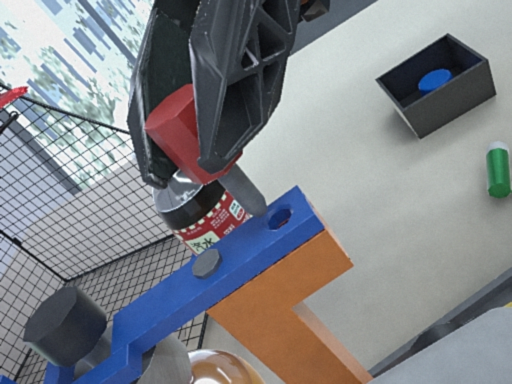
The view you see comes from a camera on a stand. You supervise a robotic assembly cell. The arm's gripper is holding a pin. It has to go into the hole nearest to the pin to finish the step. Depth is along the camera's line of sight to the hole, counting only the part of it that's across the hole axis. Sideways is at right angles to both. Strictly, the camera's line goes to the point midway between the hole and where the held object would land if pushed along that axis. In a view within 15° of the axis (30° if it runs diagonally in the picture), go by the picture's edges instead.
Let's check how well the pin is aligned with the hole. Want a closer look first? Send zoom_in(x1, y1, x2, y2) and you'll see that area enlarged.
zoom_in(180, 140, 300, 260)
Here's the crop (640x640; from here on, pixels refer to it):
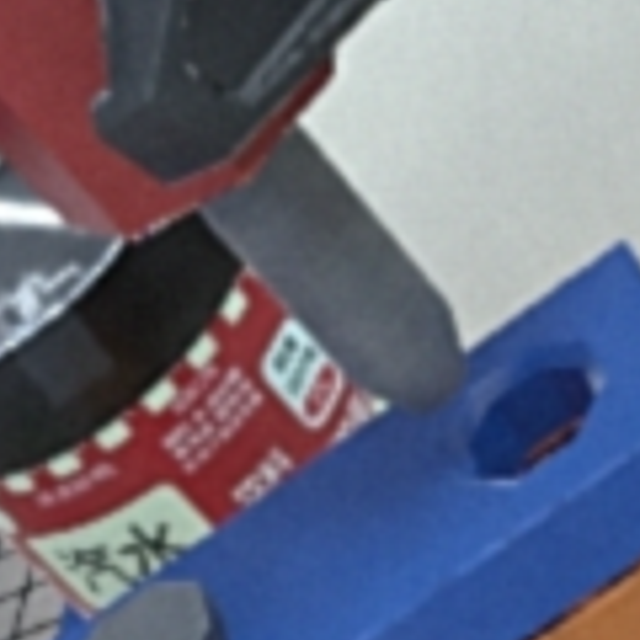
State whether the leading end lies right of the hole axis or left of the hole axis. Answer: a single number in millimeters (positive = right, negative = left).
-2.7
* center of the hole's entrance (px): (522,411)
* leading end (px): (439,390)
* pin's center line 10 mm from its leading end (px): (336,268)
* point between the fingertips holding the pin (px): (11,205)
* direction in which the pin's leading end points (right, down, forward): [0.56, 0.67, 0.49]
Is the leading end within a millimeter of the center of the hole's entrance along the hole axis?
no
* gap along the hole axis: 4.6 mm
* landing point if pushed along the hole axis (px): (484,442)
